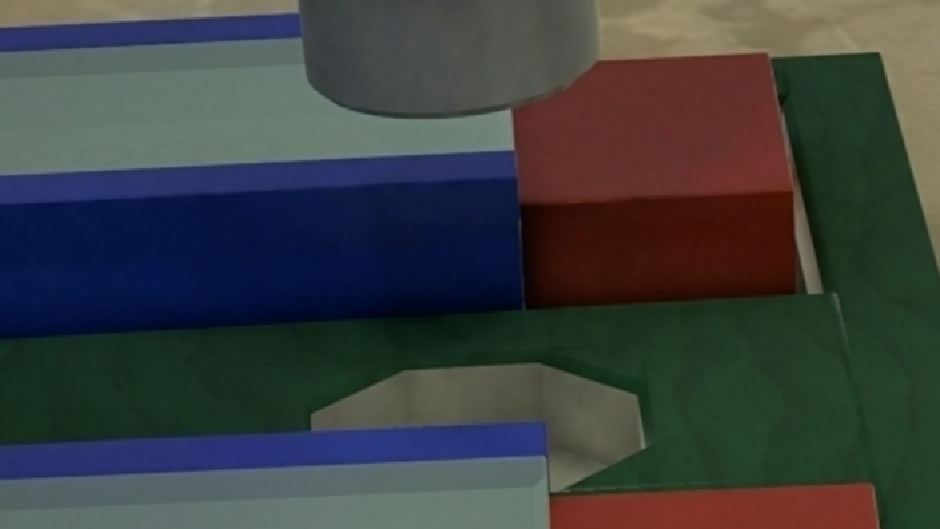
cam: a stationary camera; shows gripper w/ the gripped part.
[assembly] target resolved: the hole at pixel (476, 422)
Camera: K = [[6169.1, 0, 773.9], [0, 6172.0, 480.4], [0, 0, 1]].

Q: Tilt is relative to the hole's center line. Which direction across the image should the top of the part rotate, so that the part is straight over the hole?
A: Right
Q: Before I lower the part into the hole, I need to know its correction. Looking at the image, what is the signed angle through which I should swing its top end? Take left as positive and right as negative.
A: -3°
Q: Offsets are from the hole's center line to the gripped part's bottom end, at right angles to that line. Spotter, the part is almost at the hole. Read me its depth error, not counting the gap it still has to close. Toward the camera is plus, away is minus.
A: -11.0 mm
